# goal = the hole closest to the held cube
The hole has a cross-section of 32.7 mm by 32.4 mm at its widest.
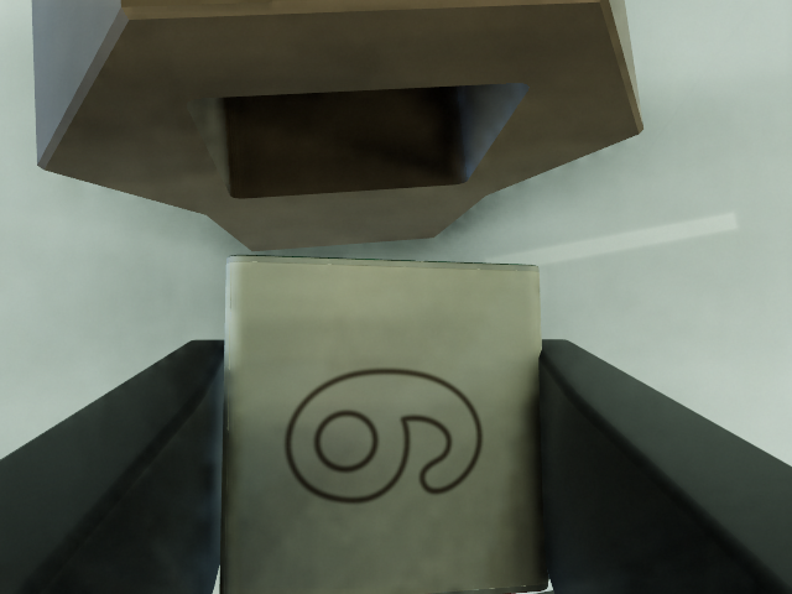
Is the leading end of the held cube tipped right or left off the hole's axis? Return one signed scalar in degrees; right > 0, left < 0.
5

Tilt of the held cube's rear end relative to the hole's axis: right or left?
Left

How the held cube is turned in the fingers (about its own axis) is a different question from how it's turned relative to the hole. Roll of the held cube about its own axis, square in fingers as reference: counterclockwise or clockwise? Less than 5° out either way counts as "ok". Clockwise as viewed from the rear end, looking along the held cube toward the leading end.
Clockwise

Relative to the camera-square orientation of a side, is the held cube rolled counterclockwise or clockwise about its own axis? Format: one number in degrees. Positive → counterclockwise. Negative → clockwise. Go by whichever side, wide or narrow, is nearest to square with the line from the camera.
-10

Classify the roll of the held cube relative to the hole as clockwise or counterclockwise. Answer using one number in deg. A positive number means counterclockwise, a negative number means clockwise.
-7

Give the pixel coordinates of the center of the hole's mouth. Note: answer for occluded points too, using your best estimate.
[355, 151]

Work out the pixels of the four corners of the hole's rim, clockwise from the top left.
[182, 99], [534, 81], [465, 184], [232, 199]

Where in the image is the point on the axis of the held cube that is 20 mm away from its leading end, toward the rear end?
[364, 463]

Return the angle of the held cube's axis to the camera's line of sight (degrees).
82

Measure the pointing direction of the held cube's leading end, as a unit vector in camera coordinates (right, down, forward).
[-0.01, -0.99, 0.12]

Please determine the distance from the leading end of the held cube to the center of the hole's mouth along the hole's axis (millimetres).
15.3

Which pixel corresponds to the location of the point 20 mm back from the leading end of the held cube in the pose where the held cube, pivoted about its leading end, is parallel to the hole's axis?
[381, 462]

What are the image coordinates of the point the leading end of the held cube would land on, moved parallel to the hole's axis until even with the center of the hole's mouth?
[352, 151]
